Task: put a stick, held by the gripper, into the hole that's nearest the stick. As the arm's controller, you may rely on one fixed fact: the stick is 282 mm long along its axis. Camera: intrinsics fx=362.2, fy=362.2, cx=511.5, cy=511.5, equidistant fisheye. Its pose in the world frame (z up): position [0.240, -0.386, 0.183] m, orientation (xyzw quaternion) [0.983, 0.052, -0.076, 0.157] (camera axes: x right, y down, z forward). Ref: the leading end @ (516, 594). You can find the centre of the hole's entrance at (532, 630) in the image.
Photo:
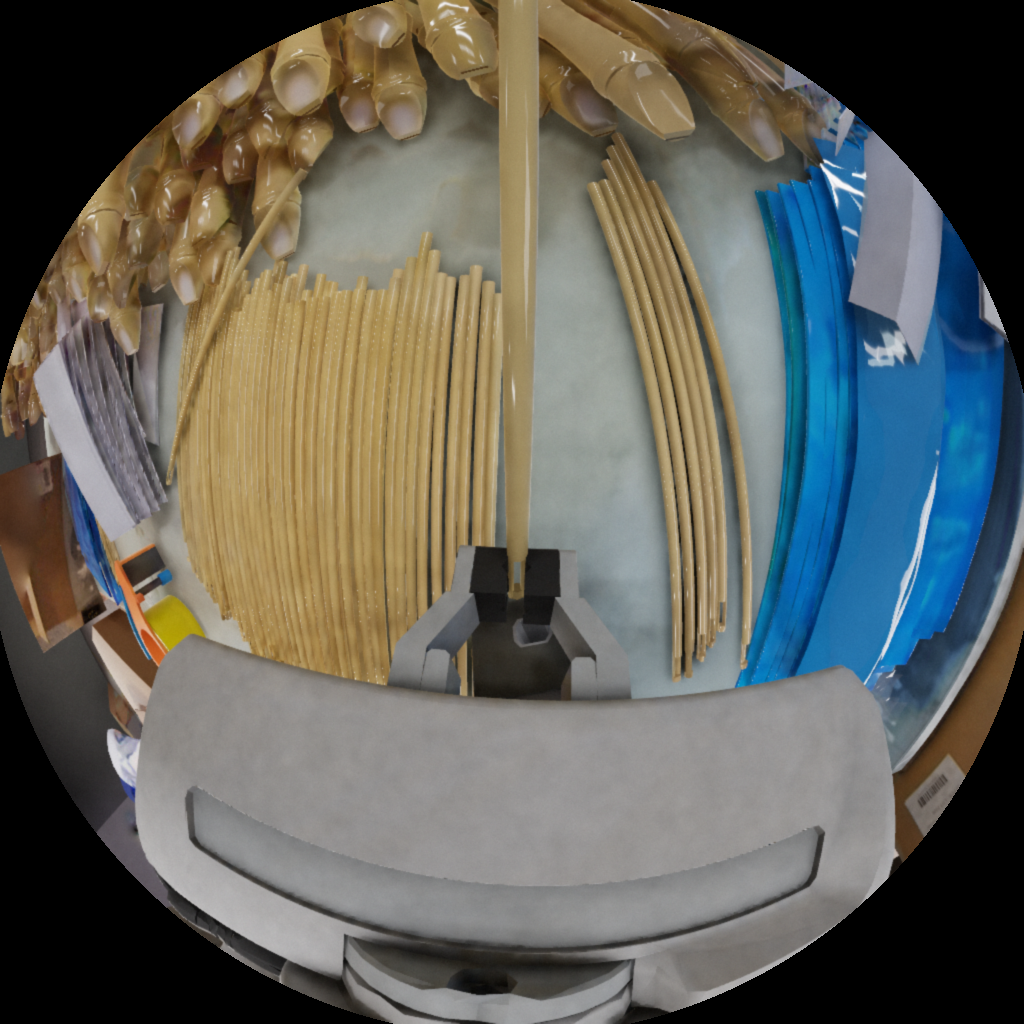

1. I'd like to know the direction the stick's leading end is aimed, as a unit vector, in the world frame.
[0.00, -0.89, -0.45]
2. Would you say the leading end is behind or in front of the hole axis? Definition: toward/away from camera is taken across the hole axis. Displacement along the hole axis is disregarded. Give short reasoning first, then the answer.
Leading end at (516, 594), hole at (532, 630)
Gap along the axis ≈ 15.4 mm
Pushed straight in, it lands at (526, 616)
Its miss has a component of 15.7 px away from the viewer
Scale that way ≈ 2.41 px/mm
Offset = 15.7 / 2.41 = 6.5 mm
Final answer: behind
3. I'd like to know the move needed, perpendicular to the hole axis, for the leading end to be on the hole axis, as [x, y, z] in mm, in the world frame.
[3.1, -2.2, 5.3]
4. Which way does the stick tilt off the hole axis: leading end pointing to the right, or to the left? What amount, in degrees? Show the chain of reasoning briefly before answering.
Leading end at (516, 594)
50 mm back along its center line: (518, 476)
If it were straight, that would be at (468, 482)
The difference has a component of 47.7 px to the right
At about 4.37 px/mm, that's 47.7 / 4.37 = 10.9 mm
Its back end leans asin(10.9 / 50) = 13° that way, so its leading end points to the left
Final answer: left, 13°
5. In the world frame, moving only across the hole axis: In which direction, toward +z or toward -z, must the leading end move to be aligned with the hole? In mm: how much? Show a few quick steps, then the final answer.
Move to the right ≈ -0.1 mm, along [0.84, 0.42, -0.34]
Move away from the viewer ≈ -6.5 mm, along [-0.49, 0.33, -0.80]
z: -0.1 × -0.34 + -6.5 × -0.8 = 5.2 mm
Final answer: +z, 5.2 mm
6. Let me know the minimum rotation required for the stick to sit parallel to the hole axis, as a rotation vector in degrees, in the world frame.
[3, -6, 11]
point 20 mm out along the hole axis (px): (520, 603)
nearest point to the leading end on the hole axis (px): (523, 610)
